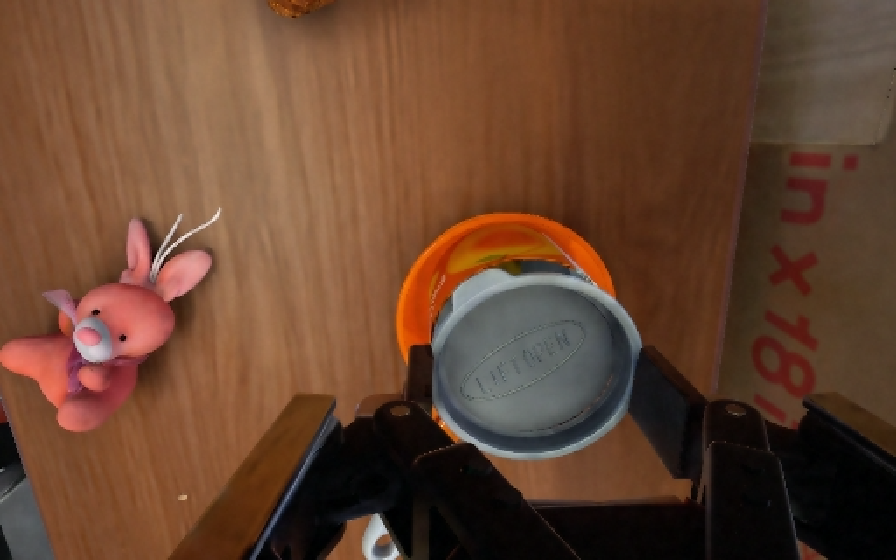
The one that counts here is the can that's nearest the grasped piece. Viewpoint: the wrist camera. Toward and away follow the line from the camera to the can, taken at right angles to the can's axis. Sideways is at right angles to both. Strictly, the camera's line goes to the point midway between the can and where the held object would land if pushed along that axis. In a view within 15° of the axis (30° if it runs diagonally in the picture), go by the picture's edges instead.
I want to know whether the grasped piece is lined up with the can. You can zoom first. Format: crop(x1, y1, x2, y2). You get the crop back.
crop(280, 120, 650, 490)
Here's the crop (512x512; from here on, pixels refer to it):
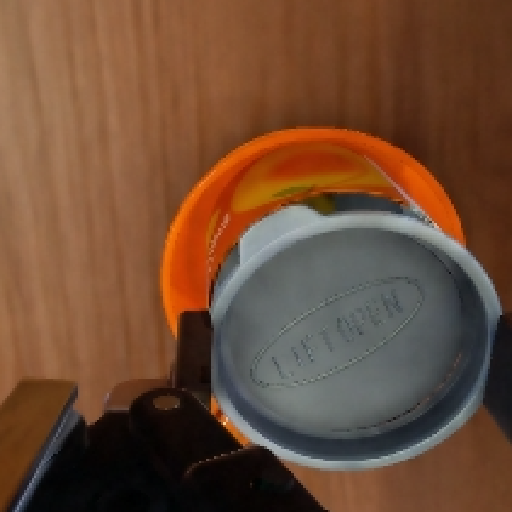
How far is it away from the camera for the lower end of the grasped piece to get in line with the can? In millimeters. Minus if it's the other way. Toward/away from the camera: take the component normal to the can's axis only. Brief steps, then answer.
Leading end at [346, 331], can at [336, 311]
Gap along the axis ≈ 12.2 mm
Pushed straight in, it lands at [336, 309]
Its miss has a component of 1.6 px closer to the camera
Scale that way ≈ 3.66 px/mm
Offset = 1.6 / 3.66 = 0.4 mm
So: +0.4
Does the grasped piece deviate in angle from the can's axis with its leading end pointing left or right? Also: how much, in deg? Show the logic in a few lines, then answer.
Leading end at [346, 331]
10 mm back along its center line: [353, 355]
If it were straight, that would be at [354, 351]
The difference has a component of 2.1 px left
At about 4.59 px/mm, that's 2.1 / 4.59 = 0.5 mm
Its rear end leans asin(0.5 / 10) = 3° that way, so its leading end points right
So: Right, 3 degrees
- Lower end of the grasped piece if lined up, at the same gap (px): [345, 333]
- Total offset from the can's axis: 0.5 mm
